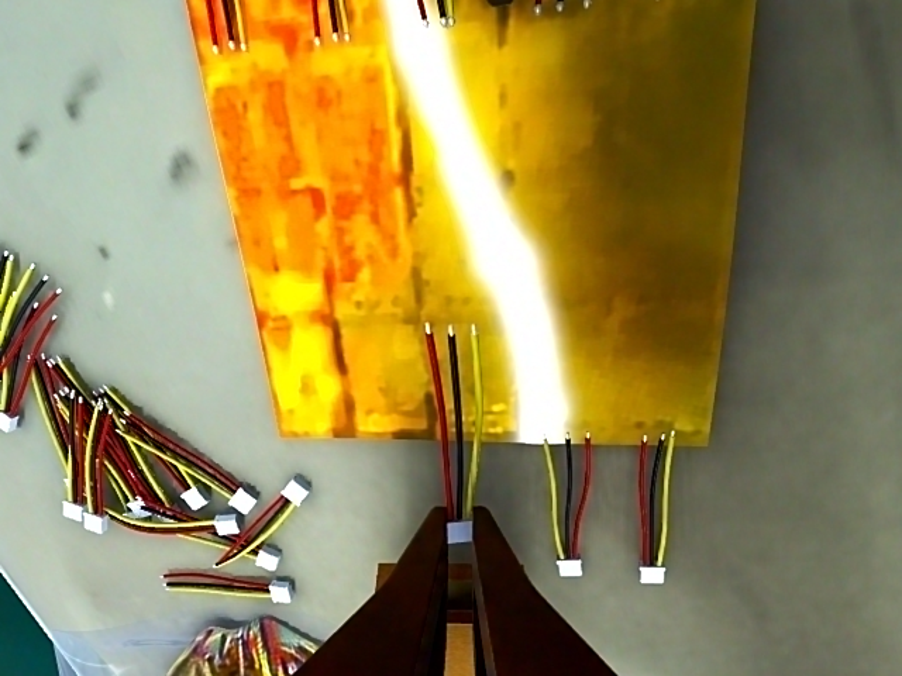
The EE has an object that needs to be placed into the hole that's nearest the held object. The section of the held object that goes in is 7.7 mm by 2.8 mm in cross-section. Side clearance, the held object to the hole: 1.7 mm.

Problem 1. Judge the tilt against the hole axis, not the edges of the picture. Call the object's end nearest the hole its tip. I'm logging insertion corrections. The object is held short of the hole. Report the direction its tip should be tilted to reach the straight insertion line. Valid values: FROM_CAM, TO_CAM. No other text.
FROM_CAM
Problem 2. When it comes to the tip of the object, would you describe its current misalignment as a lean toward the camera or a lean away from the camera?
Toward
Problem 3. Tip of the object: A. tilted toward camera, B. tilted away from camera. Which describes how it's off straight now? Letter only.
A
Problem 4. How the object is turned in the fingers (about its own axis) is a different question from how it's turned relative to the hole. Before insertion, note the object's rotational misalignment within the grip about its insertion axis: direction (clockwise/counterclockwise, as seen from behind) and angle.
Counterclockwise, 9°
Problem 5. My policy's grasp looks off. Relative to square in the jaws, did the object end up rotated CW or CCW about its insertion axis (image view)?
CCW
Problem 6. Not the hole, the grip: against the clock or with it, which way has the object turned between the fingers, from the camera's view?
against
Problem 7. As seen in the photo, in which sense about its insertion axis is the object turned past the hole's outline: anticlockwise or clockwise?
anticlockwise
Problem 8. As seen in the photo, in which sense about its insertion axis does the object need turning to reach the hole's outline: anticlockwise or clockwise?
clockwise
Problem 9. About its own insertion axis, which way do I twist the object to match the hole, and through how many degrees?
Clockwise, through 7 degrees.
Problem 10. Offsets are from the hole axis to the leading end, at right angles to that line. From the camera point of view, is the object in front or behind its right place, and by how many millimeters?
Behind, 4.8 mm
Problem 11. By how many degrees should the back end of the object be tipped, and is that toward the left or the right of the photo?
2°, toward the right.
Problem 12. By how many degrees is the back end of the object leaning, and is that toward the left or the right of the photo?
2°, toward the left.
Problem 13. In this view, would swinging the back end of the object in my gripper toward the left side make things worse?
Yes
